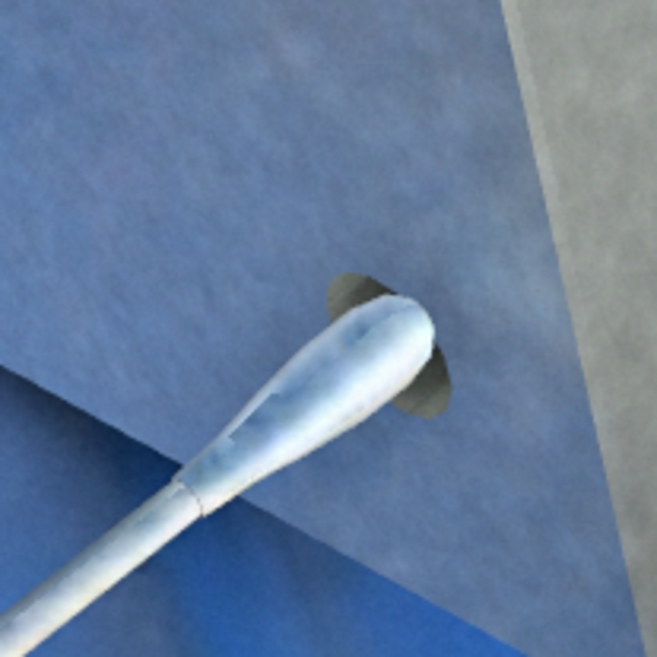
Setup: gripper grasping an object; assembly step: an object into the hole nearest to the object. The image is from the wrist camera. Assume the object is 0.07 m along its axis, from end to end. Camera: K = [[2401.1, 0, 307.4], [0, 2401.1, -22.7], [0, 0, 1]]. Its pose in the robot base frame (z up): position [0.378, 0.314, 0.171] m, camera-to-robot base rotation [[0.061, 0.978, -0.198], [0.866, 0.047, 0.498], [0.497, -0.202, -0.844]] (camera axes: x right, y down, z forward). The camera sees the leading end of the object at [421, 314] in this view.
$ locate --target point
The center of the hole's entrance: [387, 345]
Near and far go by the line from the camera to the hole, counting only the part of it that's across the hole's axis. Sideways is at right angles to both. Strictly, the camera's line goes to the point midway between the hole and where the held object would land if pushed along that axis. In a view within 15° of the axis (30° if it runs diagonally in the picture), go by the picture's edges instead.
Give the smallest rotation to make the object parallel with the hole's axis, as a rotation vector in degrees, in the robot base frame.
[-3, -2, -1]
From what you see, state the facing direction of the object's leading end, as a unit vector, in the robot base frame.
[-0.53, 0.84, 0.07]
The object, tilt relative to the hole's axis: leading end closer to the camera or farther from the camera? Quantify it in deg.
closer, 4°
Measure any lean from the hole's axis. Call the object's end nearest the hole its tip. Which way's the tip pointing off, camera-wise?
Toward the camera.
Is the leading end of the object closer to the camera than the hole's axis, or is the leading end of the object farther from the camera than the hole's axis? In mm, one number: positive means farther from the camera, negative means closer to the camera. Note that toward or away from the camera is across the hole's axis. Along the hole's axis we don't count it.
-9
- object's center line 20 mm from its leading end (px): [102, 565]
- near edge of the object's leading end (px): [434, 303]
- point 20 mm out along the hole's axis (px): [97, 574]
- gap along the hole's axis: 2 mm
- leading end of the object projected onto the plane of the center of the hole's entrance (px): [453, 288]
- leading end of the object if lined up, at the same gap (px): [356, 370]
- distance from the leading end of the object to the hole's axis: 9 mm
